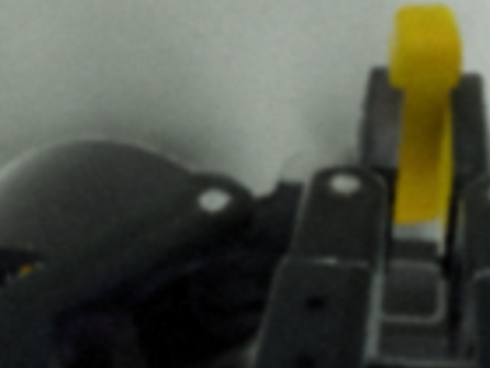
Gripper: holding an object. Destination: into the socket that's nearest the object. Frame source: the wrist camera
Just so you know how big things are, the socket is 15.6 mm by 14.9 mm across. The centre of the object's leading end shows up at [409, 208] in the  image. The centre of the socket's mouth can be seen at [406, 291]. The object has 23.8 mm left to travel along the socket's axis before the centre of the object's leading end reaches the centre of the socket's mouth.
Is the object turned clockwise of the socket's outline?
No.

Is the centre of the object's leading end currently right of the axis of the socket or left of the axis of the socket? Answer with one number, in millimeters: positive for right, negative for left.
-0.4

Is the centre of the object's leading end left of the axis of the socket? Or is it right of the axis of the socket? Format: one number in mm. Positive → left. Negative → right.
0.4

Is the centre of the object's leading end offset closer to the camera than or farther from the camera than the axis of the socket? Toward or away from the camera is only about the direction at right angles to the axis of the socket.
farther

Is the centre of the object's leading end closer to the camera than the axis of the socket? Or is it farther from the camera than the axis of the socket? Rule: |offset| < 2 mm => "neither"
farther

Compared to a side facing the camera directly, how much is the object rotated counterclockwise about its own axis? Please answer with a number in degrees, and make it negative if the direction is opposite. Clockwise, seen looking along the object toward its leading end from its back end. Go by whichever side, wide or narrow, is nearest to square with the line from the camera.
10

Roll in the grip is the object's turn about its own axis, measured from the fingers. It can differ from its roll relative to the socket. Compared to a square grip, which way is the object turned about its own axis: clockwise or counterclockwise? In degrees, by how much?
counterclockwise, 8°

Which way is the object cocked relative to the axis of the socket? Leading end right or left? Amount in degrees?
left, 1°

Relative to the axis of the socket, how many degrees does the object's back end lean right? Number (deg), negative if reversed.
1

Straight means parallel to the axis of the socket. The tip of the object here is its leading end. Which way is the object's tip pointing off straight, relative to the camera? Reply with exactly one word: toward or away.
away

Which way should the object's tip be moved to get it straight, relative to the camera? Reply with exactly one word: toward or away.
toward

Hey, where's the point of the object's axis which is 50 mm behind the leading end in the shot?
[425, 35]

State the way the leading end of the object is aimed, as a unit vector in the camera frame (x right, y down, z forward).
[-0.08, 0.62, 0.78]

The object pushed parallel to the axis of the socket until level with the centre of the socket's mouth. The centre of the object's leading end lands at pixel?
[405, 271]

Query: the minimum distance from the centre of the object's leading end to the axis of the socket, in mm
5.7 mm
